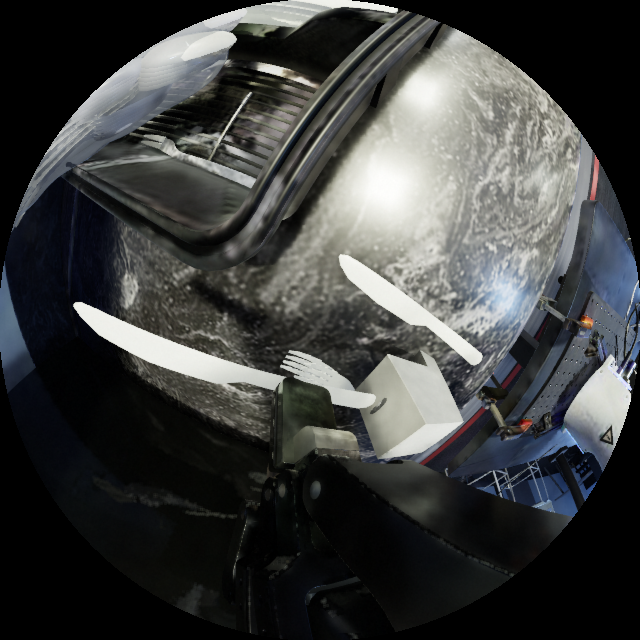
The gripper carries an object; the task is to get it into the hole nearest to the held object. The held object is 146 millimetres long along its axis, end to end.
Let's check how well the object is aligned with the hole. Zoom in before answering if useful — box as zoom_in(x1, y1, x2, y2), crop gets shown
zoom_in(320, 350, 420, 450)
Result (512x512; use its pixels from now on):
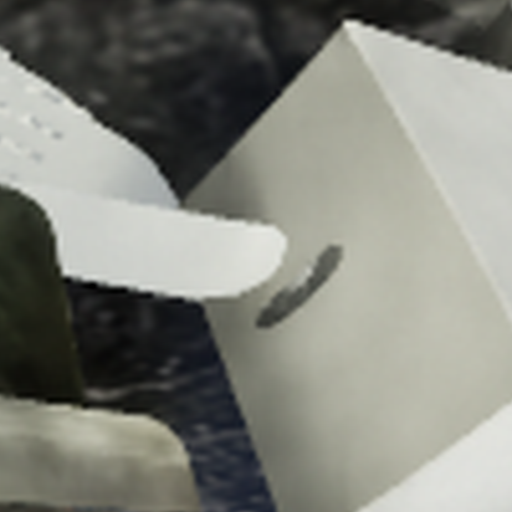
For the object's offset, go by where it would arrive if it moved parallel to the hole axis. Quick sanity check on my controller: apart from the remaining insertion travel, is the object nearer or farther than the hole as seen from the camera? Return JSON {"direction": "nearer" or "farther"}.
{"direction": "farther"}
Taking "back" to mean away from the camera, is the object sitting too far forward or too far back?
too far back
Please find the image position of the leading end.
(269, 269)
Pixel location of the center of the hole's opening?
(299, 290)
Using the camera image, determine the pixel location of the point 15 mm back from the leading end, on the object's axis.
(160, 254)
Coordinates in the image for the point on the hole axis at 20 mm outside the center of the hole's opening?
(152, 273)
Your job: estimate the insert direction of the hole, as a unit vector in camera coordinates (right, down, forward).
[0.85, 0.31, 0.43]
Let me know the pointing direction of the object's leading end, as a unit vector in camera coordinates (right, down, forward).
[0.84, 0.32, 0.43]
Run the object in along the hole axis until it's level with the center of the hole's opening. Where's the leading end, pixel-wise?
(287, 271)
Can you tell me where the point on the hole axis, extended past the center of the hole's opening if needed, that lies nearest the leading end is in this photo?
(281, 288)
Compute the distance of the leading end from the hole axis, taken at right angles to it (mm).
2.9
